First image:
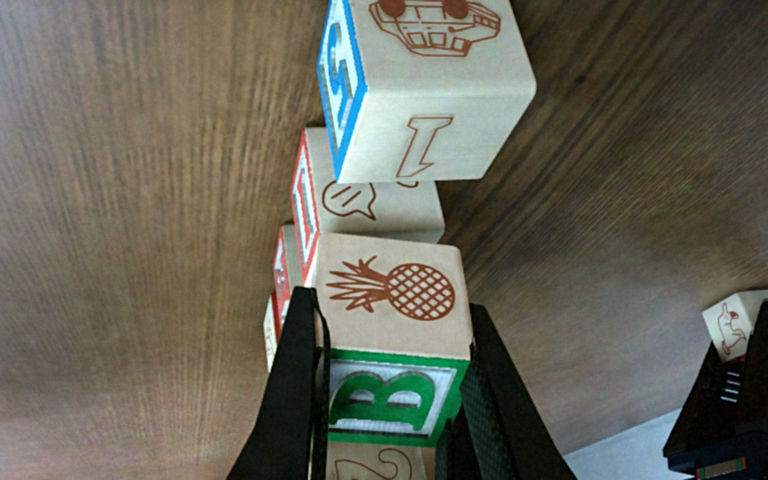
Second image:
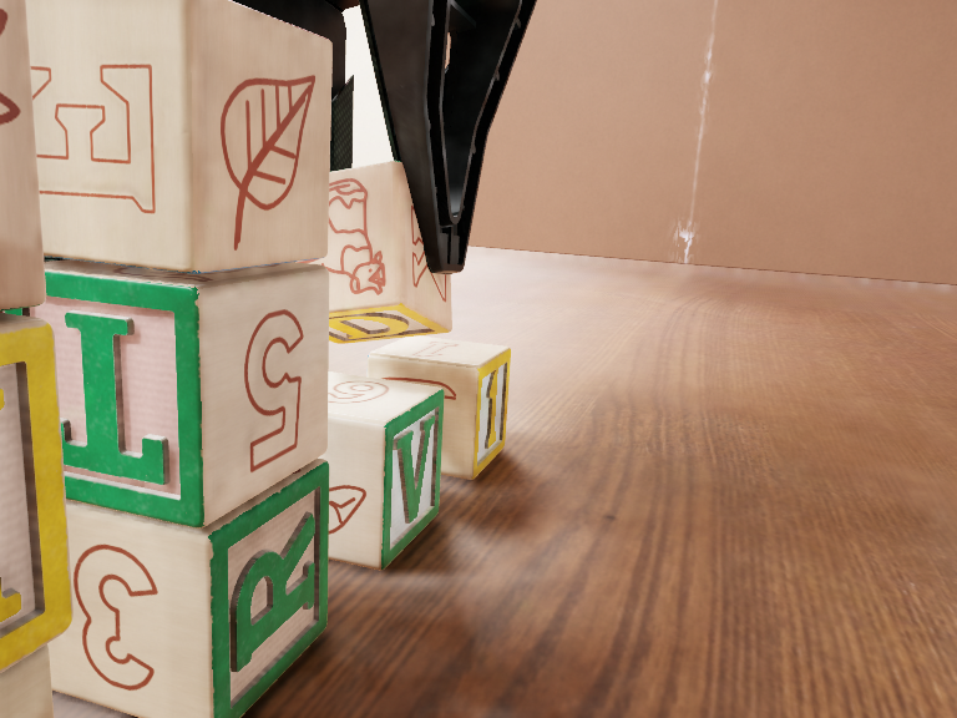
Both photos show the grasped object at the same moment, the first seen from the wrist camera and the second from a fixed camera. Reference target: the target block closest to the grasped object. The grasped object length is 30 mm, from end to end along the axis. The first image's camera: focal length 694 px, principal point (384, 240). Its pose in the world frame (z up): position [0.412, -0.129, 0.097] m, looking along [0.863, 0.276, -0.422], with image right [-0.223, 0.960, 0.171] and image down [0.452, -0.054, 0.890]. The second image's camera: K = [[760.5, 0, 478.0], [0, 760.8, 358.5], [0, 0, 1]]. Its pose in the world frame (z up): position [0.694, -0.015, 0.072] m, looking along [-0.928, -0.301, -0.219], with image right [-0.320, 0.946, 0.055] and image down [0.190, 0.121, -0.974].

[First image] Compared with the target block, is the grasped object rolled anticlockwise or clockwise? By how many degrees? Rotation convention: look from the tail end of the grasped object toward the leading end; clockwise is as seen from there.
Anticlockwise, 0.7°
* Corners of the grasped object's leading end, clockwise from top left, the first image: (318, 229), (462, 245), (430, 336), (304, 325)
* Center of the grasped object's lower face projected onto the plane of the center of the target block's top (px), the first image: (370, 240)
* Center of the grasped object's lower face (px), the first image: (379, 287)
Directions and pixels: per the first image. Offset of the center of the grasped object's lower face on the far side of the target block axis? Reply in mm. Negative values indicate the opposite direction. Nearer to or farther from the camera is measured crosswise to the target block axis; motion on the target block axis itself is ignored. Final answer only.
-12.1
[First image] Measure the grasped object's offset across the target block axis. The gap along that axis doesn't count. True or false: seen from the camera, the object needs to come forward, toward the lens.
False
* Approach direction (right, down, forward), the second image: [-0.05, 0.97, 0.22]
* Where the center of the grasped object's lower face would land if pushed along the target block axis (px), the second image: (365, 378)
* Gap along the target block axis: 11.6 mm
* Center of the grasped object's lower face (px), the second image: (367, 326)
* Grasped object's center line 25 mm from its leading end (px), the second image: (365, 216)
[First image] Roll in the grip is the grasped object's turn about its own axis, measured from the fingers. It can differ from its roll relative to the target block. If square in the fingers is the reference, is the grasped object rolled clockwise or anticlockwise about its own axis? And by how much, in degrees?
Anticlockwise, 3.3°
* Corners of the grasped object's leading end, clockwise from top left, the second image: (268, 320), (403, 303), (455, 332), (338, 345)
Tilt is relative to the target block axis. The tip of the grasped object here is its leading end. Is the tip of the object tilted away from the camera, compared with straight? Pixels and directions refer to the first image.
Yes
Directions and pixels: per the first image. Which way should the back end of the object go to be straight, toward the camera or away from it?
Away from the camera, by 22.6°.
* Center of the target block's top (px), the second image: (351, 393)
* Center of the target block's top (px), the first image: (371, 261)
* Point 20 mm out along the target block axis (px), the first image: (385, 340)
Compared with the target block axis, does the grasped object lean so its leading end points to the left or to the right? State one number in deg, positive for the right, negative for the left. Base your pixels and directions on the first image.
6.0
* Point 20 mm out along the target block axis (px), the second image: (353, 295)
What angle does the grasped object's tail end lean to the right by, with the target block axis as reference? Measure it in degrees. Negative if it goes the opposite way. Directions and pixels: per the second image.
-1.8
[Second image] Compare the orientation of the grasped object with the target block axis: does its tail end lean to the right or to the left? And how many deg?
Left, 1.8°
